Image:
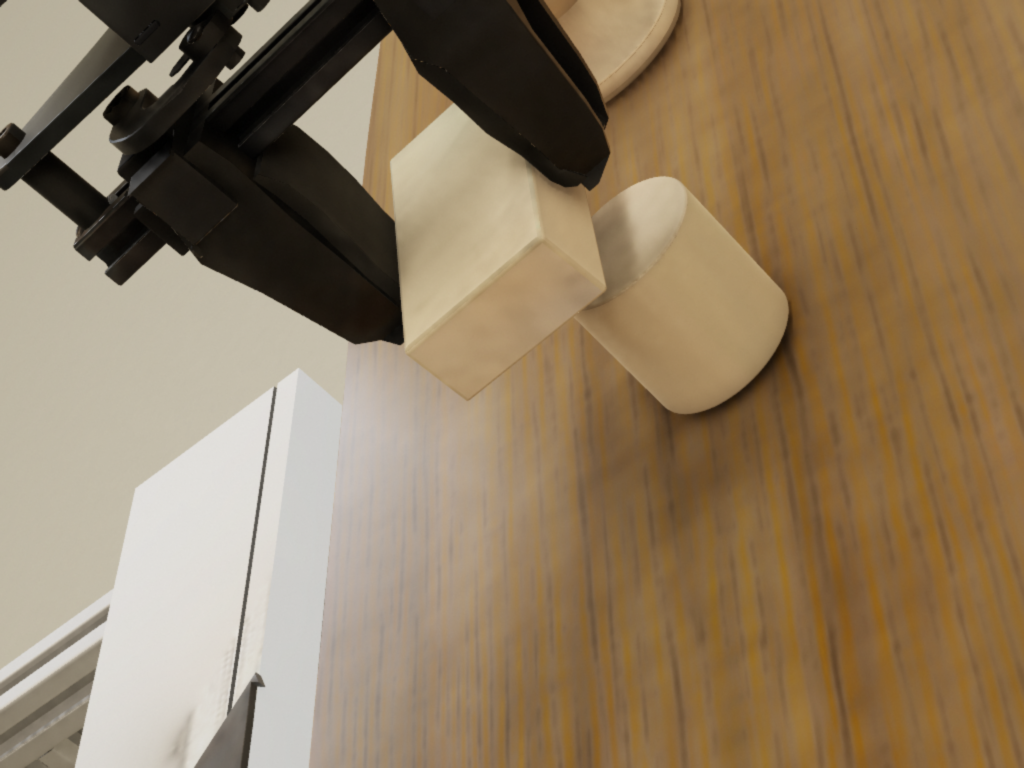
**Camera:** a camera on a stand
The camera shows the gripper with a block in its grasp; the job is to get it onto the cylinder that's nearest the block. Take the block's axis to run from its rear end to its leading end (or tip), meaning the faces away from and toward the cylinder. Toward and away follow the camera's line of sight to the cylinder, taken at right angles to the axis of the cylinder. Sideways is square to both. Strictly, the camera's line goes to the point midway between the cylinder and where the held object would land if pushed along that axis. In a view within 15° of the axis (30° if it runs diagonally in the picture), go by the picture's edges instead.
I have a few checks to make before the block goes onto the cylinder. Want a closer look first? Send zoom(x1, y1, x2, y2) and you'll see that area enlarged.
zoom(300, 90, 800, 590)
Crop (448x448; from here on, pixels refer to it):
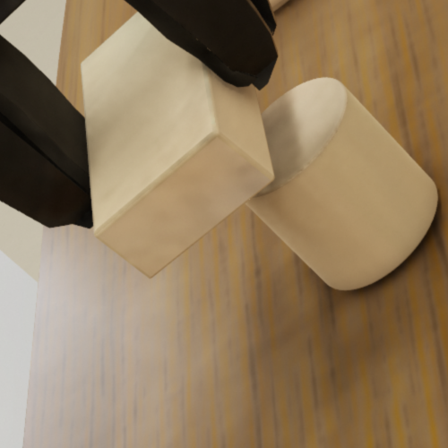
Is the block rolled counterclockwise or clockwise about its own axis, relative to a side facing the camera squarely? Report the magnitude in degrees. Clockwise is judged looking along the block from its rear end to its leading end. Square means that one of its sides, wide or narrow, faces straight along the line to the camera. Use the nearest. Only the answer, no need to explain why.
clockwise, 20°
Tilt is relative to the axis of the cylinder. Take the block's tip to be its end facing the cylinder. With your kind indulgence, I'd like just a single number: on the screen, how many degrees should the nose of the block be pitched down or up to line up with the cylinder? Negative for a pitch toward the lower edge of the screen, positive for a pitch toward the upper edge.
-4°
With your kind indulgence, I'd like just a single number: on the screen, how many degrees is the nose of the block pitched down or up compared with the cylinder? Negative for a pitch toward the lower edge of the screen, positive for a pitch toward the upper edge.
+4°
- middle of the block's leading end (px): [196, 138]
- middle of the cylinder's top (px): [285, 135]
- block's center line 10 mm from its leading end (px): [159, 107]
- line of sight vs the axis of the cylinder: 63°
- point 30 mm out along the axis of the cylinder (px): [182, 31]
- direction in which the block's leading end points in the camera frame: [0.69, 0.55, 0.47]
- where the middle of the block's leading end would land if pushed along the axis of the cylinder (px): [245, 186]
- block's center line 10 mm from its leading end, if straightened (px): [161, 104]
